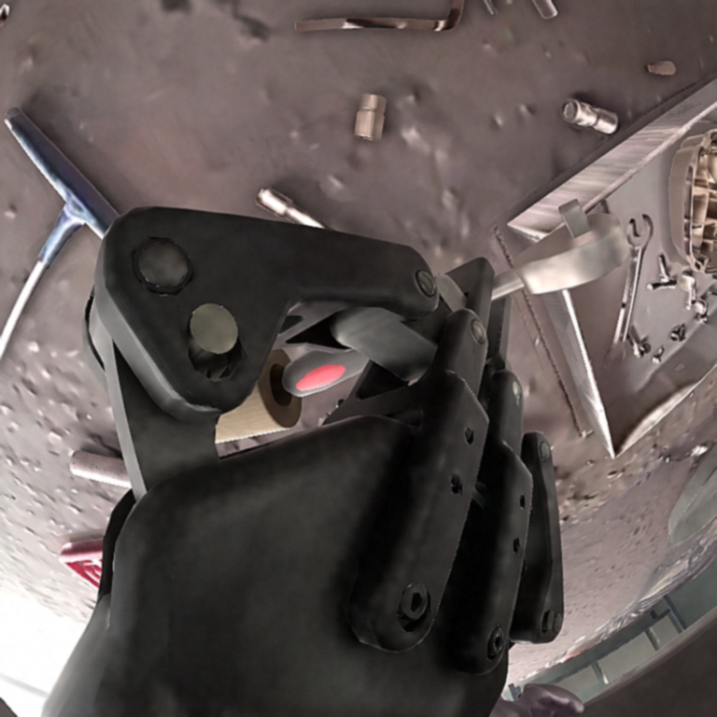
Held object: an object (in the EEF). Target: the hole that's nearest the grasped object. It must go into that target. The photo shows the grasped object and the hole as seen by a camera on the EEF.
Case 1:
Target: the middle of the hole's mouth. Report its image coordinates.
(281, 385)
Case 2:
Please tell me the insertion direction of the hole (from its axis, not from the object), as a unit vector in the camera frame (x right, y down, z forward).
[-0.93, 0.25, 0.26]
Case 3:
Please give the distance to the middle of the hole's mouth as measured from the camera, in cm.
18.7 cm
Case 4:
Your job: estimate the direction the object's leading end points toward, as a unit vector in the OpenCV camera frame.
[-0.68, 0.30, 0.66]
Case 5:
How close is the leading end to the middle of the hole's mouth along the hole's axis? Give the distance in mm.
5.0 mm
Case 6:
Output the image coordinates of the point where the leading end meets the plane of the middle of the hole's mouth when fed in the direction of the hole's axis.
(281, 385)
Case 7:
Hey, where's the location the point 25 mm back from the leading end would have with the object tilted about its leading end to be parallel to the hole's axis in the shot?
(336, 370)
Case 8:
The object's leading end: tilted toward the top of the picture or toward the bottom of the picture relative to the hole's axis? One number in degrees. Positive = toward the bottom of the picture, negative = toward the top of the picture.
+6
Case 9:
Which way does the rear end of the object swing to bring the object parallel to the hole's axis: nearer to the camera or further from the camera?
further
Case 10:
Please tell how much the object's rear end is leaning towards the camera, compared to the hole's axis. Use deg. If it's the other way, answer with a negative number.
+27
